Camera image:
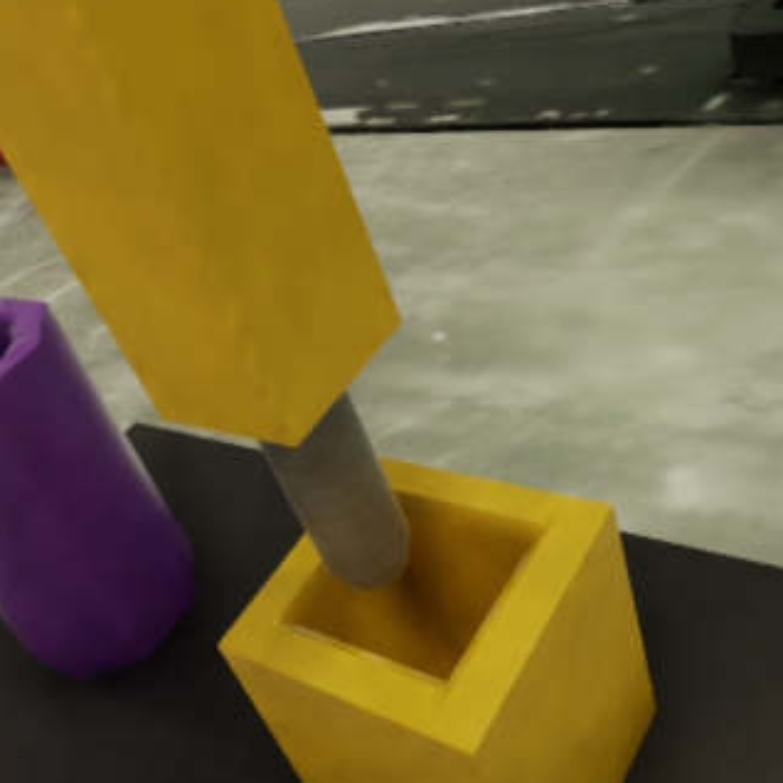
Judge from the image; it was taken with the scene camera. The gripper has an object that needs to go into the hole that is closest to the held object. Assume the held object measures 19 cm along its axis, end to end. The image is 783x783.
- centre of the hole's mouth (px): (409, 575)
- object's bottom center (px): (376, 567)
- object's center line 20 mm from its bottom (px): (291, 394)
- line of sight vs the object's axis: 46 degrees
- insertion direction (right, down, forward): [0.36, 0.75, 0.56]
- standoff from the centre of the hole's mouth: 1 mm
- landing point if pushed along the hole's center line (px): (380, 576)
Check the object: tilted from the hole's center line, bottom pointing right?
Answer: yes
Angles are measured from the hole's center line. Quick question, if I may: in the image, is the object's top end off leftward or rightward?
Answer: It is off 2° leftward.
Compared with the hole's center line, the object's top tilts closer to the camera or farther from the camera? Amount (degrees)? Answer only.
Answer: 1 degree farther
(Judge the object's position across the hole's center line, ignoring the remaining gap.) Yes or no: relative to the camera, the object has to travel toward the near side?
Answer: Yes
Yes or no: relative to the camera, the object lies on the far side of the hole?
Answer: Yes
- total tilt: 2 degrees
